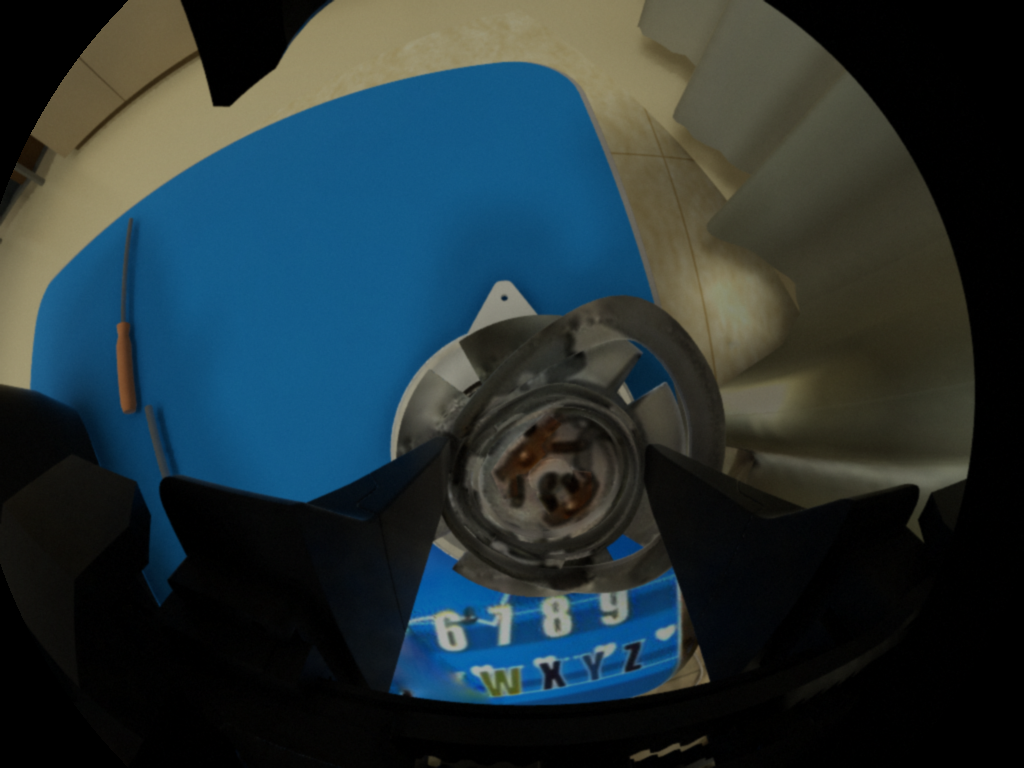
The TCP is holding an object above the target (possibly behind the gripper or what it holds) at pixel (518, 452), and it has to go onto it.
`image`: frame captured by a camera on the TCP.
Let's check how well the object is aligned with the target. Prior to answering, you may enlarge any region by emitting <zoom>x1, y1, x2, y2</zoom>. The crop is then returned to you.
<zoom>340, 210, 800, 670</zoom>
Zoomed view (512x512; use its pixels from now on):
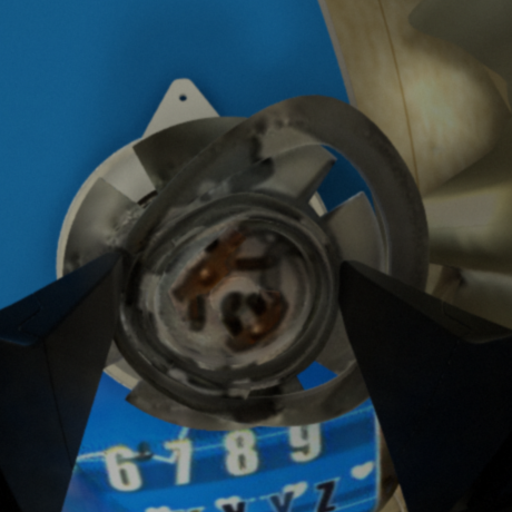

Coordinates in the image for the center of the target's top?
(198, 269)

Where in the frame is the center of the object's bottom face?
(228, 286)

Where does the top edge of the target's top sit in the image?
(197, 124)

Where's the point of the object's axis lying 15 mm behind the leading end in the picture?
(234, 299)

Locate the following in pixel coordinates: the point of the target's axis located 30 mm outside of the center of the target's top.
(199, 277)

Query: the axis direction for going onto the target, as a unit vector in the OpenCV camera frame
[0.00, 0.11, 0.99]

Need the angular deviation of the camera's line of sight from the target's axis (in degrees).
4°

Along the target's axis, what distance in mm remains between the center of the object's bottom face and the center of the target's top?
Can't tell exactly when looking along the axis: probably 21 to 37 mm. A look from the side would settle it.

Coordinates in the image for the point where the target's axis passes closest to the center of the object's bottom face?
(199, 276)

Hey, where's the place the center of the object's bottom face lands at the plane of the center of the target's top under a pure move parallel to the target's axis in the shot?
(222, 277)

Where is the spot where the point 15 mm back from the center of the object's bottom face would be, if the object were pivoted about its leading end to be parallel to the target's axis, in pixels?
(234, 292)

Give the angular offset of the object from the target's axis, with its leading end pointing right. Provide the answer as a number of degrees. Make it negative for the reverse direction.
0

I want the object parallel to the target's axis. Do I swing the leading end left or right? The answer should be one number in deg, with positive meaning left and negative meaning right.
0

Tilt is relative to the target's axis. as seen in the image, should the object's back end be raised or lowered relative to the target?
it should be raised.

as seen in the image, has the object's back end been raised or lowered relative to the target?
it's been lowered.

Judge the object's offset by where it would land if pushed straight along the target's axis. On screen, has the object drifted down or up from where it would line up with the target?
Down

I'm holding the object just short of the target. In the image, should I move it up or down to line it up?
up
